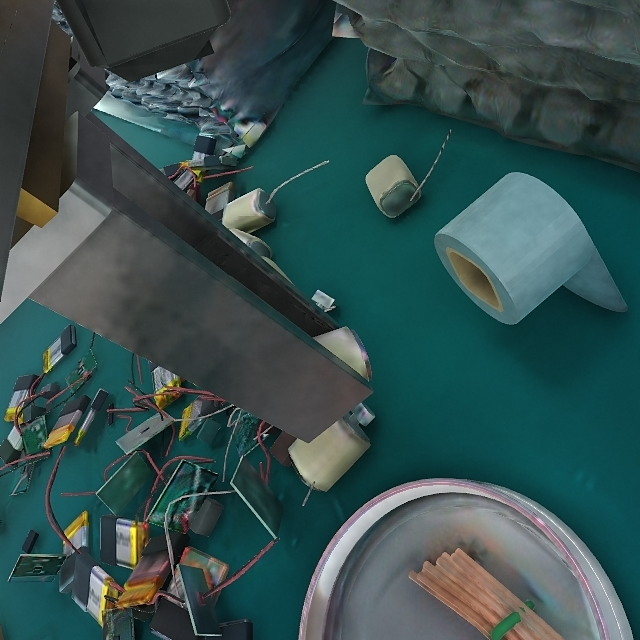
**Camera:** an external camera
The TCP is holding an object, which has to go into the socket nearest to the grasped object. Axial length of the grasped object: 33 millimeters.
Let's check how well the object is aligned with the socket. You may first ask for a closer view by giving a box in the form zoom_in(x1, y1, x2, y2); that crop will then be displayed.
zoom_in(300, 170, 580, 450)
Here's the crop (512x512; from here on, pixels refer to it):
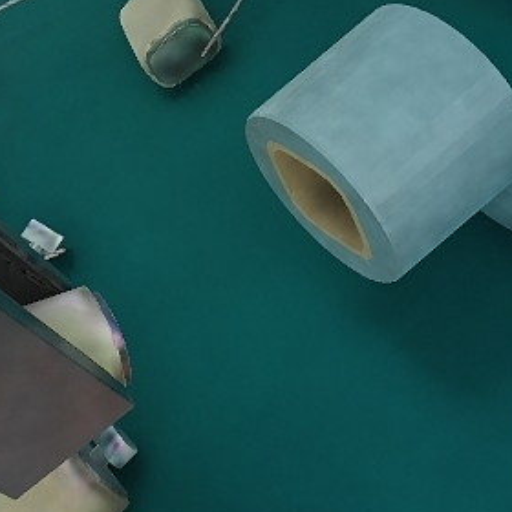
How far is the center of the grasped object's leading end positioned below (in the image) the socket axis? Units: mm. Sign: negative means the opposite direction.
-4.0
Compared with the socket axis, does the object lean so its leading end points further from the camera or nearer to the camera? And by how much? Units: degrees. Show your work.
If it were straight, the object would be seen about 86° from end-on
It's seen about 82° from end-on
Its back end leans 86 - 82 = 4° nearer to the camera, so its leading end points further from the camera
Final answer: 4° further
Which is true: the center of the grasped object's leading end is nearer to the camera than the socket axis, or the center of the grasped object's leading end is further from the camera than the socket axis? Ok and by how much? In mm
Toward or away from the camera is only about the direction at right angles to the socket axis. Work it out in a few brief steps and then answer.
Leading end at (115, 337), socket at (318, 200)
Gap along the axis ≈ 36.1 mm
Pushed straight in, it lands at (294, 186)
Its miss has a component of 8.8 px further from the camera
Scale that way ≈ 1.92 px/mm
Offset = 8.8 / 1.92 = 4.6 mm
Final answer: 4.6 mm further
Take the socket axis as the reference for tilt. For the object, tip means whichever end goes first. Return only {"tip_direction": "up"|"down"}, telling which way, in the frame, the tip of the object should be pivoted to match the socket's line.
{"tip_direction": "up"}
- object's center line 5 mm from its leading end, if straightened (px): (90, 358)
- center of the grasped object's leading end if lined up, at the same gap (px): (135, 355)
